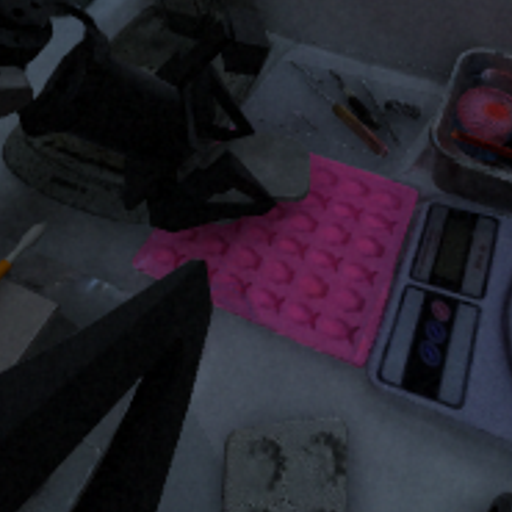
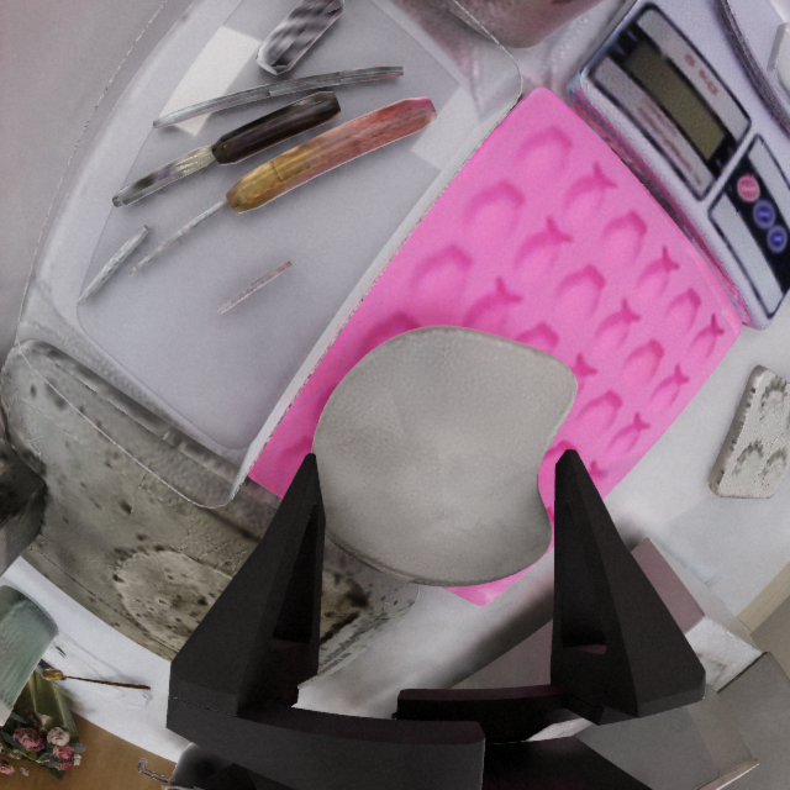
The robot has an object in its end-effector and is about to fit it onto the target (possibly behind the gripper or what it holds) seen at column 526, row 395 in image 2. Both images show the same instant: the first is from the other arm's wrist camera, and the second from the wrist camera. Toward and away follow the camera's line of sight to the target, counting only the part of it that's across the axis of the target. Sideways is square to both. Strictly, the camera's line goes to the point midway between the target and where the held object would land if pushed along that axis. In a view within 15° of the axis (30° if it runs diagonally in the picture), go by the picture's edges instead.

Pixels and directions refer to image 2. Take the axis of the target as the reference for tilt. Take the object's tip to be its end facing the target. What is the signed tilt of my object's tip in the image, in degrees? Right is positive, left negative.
8°
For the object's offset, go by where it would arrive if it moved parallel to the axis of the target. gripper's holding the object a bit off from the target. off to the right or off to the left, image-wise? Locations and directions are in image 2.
to the left
